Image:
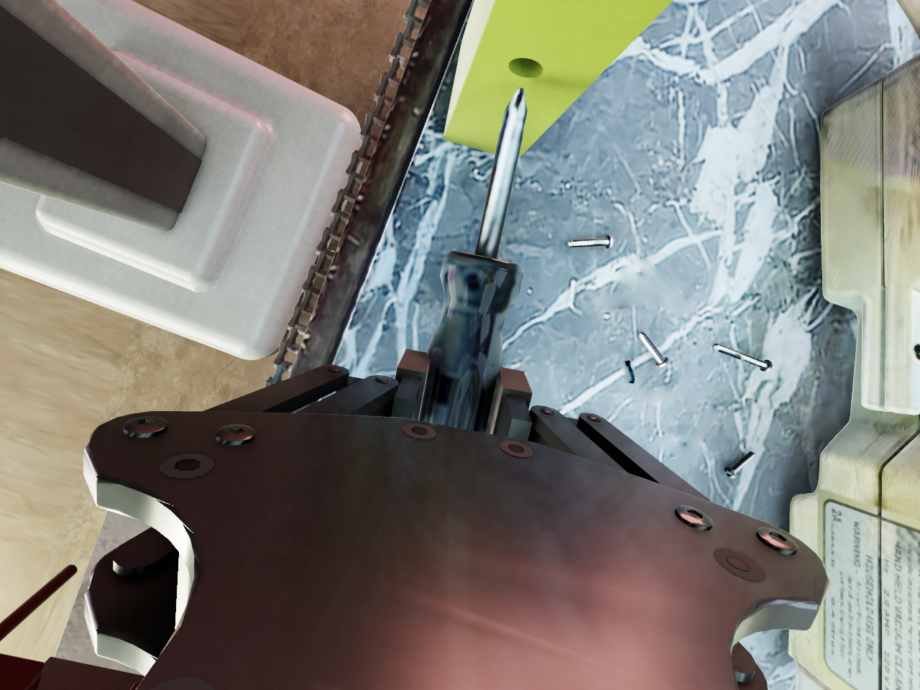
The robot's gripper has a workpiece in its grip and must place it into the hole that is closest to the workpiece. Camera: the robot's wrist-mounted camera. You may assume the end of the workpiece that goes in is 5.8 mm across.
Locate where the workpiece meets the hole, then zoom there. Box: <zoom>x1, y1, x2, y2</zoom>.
<zoom>390, 10, 600, 220</zoom>
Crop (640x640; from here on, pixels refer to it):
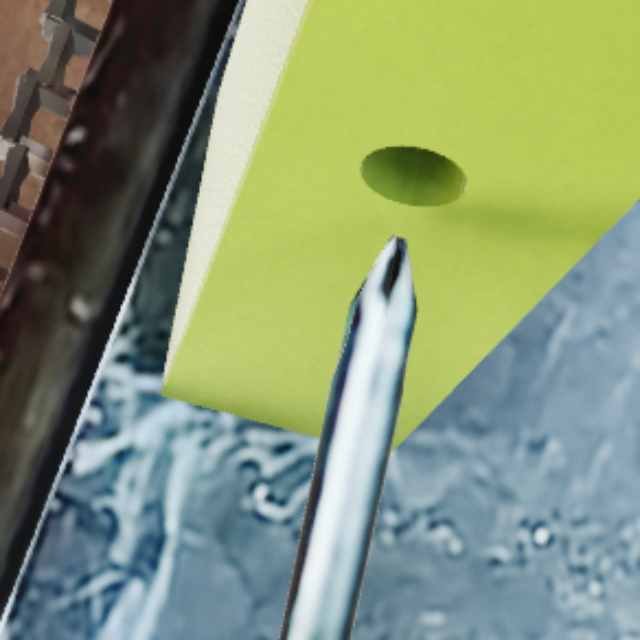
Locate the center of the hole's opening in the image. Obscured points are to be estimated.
(413, 177)
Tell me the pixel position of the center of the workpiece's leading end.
(397, 239)
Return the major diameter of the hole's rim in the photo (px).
109
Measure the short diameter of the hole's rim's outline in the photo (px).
59
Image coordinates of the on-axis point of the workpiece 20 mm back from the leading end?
(343, 503)
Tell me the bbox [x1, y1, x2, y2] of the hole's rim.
[359, 145, 467, 206]
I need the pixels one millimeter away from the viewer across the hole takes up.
7.2
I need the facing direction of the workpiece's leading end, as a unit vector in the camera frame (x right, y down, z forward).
[0.20, -0.96, -0.18]
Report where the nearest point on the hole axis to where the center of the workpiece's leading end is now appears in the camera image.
(406, 212)
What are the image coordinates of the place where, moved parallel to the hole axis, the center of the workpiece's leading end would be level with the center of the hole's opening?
(404, 205)
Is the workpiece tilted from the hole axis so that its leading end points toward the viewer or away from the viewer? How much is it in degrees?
7 degrees toward
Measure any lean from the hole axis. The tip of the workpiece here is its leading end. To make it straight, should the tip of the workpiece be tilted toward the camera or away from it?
The tip should be tilted 7° away from the camera.
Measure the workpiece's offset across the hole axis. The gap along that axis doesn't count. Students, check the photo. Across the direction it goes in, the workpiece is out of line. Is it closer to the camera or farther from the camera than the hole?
Farther
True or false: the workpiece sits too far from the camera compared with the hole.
True
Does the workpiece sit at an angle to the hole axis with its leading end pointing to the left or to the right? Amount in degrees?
0 degrees
